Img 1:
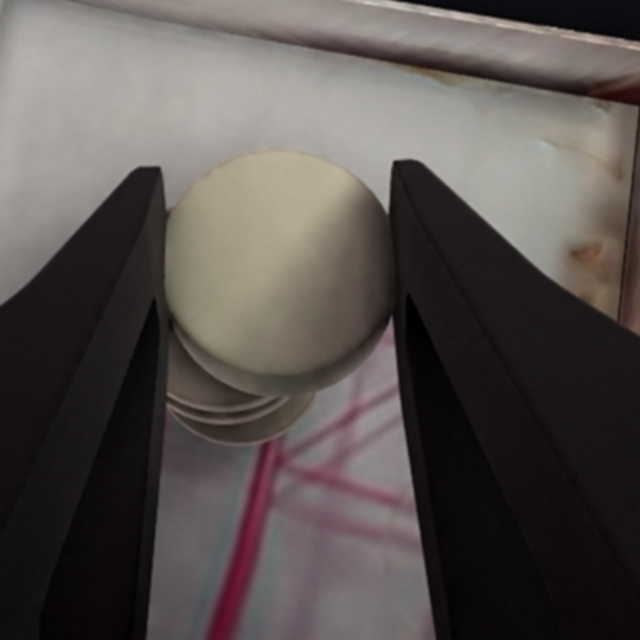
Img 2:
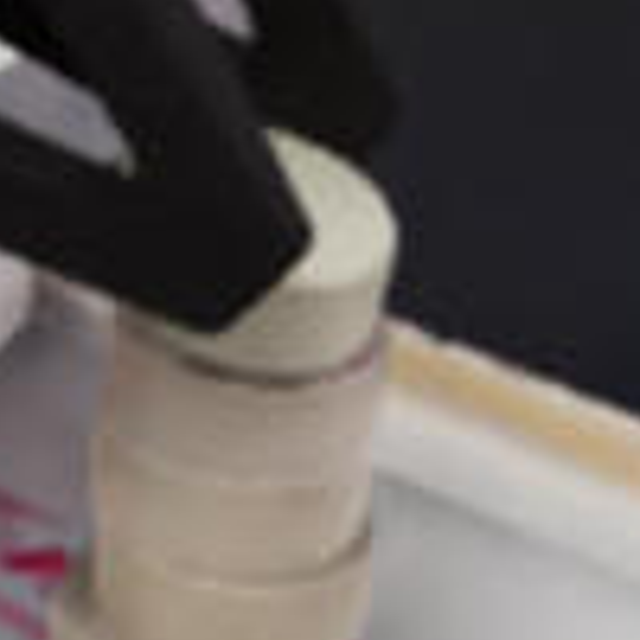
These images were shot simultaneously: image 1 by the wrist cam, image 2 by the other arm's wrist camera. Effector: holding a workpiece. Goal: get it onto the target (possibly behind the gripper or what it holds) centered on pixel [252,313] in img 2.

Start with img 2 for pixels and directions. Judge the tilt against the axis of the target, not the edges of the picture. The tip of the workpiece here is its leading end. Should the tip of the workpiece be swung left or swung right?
It should be swung right.
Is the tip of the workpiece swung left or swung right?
It's swung left.
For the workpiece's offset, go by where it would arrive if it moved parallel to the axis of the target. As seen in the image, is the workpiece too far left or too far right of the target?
Too far left
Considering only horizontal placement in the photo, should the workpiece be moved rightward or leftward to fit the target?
It should be moved rightward.
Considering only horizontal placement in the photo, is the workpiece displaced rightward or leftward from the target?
It's displaced leftward.
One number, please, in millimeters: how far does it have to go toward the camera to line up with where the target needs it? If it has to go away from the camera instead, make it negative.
-7 mm
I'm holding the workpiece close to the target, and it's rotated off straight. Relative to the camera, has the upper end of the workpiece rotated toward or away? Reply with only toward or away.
toward
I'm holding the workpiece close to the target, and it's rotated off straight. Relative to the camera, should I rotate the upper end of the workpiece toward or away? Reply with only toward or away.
away
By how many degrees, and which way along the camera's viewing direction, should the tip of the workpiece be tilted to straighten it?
3° toward the camera
